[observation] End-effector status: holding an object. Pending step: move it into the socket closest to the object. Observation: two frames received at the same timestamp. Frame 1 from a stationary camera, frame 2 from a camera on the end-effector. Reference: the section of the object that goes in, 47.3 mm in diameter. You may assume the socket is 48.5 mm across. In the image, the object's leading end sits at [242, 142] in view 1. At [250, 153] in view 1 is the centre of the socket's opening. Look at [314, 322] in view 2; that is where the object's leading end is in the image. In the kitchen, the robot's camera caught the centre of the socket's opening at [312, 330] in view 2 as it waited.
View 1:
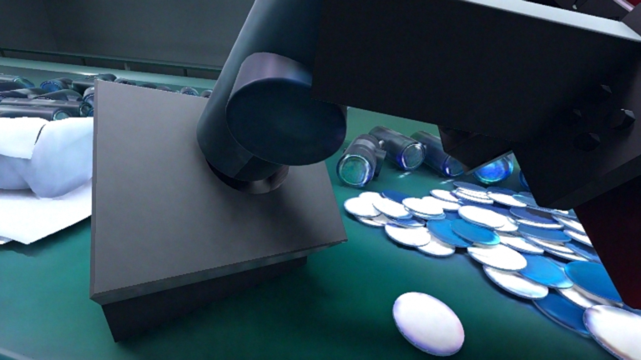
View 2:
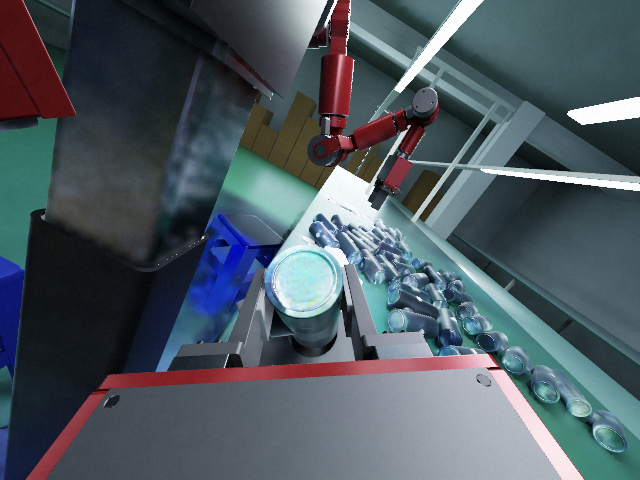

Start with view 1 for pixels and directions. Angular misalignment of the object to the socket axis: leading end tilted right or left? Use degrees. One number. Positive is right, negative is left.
-3
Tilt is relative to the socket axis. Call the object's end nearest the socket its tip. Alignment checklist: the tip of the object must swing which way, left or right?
right
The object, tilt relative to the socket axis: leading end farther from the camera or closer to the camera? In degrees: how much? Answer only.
1° closer
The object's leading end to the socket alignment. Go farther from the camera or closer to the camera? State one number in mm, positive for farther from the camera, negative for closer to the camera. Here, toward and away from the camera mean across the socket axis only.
-0.8
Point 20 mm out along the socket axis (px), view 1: [264, 134]
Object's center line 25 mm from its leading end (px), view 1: [262, 116]
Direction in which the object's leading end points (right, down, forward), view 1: [-0.60, 0.39, 0.70]
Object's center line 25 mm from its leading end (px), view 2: [312, 315]
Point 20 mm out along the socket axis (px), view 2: [310, 324]
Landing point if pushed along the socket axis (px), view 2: [314, 323]
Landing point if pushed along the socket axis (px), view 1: [240, 145]
